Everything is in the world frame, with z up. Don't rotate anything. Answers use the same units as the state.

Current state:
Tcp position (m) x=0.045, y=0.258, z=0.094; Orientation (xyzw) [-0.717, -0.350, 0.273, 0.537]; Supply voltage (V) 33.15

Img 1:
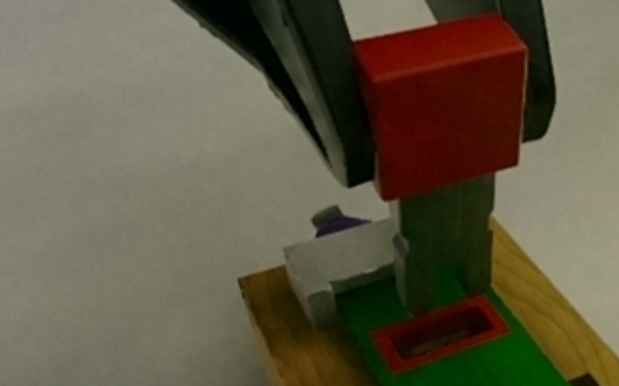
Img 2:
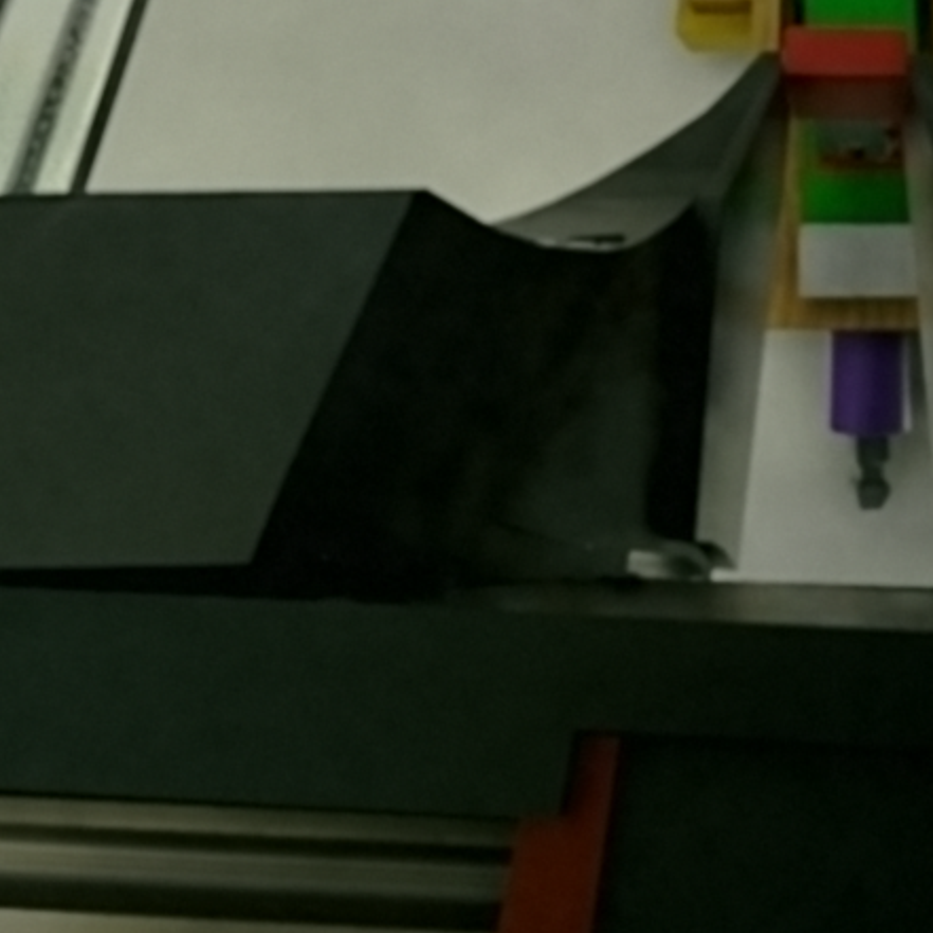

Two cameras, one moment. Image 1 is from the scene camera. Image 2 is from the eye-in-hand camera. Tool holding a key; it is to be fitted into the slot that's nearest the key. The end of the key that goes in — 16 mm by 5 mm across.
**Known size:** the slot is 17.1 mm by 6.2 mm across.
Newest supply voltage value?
33.15 V
